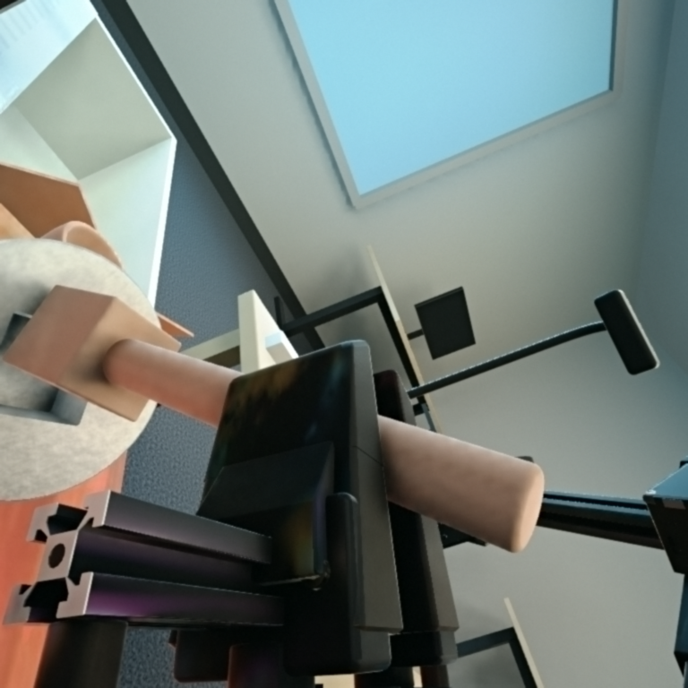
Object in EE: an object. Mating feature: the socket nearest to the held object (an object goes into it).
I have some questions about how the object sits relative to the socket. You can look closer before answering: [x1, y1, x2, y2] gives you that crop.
[0, 160, 300, 460]
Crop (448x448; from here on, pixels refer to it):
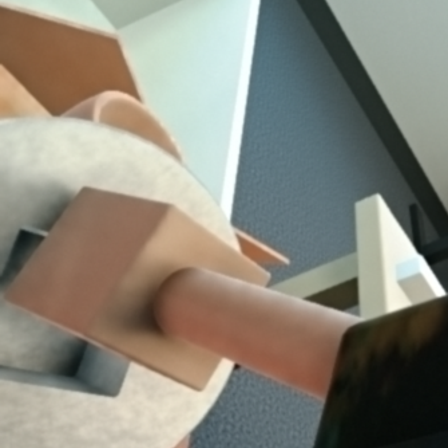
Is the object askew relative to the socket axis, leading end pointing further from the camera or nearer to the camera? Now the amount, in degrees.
4.1° nearer
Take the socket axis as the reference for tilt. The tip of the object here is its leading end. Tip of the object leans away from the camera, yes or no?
No
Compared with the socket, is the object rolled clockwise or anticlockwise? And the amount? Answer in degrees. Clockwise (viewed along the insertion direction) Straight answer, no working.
13.4° clockwise
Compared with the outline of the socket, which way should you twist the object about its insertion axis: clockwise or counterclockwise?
Twist it counterclockwise.
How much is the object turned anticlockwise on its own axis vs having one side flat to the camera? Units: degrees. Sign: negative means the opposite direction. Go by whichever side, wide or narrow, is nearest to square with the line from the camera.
-11.1
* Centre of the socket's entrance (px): (72, 316)
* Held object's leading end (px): (99, 272)
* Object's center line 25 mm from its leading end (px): (165, 294)
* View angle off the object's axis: 27.6°
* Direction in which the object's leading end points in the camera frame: [-0.81, -0.17, 0.56]
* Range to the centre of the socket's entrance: 17.7 cm
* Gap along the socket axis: 0.35 cm
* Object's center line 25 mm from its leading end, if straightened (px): (158, 287)
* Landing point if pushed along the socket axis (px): (92, 270)
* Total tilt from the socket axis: 4.5°
